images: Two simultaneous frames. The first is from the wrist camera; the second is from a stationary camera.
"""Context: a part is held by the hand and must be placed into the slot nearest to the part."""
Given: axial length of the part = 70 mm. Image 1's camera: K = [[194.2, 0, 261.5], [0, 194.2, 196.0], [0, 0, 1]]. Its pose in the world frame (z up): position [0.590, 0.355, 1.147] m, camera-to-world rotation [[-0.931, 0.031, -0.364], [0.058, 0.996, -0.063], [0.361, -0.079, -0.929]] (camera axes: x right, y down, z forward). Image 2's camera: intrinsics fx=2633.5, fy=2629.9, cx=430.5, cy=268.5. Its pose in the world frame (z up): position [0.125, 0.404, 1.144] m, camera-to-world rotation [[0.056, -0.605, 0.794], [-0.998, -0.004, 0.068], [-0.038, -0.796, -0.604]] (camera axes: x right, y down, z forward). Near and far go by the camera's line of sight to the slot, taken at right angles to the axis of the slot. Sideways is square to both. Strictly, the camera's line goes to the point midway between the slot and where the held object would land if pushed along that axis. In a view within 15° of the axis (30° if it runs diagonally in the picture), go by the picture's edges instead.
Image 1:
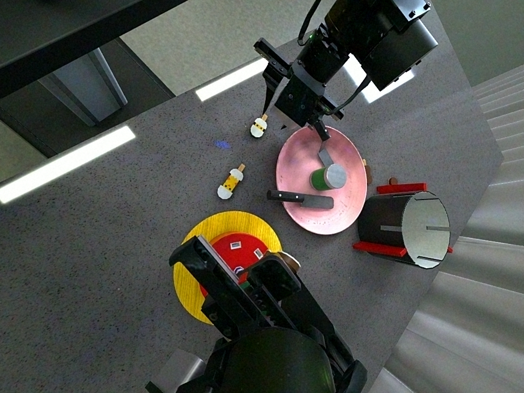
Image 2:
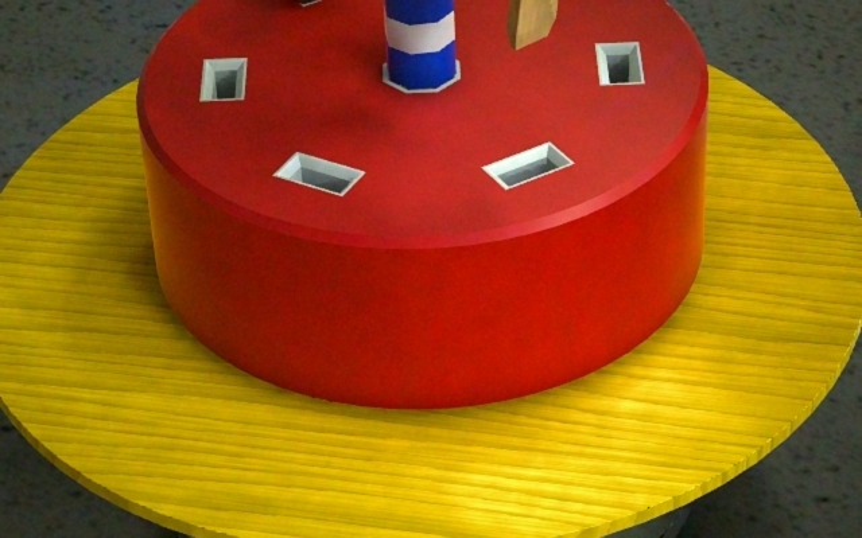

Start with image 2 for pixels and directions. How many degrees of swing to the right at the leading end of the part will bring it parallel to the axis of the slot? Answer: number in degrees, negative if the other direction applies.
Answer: +6
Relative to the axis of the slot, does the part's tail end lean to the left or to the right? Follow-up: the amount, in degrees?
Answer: 6° right
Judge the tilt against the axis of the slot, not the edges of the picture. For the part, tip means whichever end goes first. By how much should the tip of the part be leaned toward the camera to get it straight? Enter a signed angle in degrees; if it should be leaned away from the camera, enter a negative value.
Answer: 3°
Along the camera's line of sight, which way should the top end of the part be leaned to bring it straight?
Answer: Away from the camera
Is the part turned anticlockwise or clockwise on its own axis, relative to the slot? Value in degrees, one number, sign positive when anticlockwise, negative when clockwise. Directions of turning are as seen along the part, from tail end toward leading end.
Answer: +10
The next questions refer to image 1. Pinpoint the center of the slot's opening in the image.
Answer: (258, 253)
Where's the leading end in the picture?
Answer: (265, 257)
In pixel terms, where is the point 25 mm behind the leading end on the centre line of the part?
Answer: (273, 259)
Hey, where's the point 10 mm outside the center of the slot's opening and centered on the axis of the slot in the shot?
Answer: (261, 255)
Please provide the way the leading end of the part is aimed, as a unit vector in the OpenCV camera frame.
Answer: [-0.39, 0.19, 0.90]
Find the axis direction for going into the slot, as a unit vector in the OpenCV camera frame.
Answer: [-0.36, 0.08, 0.93]
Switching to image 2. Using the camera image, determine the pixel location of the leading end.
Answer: (528, 42)
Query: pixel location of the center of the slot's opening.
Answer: (528, 165)
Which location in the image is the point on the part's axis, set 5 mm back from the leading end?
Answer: (531, 17)
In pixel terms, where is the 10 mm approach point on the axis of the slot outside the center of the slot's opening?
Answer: (527, 117)
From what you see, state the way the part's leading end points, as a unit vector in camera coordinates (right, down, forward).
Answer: [-0.07, 0.76, 0.64]
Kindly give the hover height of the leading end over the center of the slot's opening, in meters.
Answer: 0.0248
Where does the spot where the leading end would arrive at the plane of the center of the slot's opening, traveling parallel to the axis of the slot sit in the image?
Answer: (531, 164)
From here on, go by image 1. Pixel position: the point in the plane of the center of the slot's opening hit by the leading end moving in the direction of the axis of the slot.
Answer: (258, 253)
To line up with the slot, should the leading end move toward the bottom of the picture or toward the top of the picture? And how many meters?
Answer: 0.0002 m down
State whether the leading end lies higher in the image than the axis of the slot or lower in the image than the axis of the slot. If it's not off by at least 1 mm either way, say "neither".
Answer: neither
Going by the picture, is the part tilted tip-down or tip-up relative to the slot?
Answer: tip-down
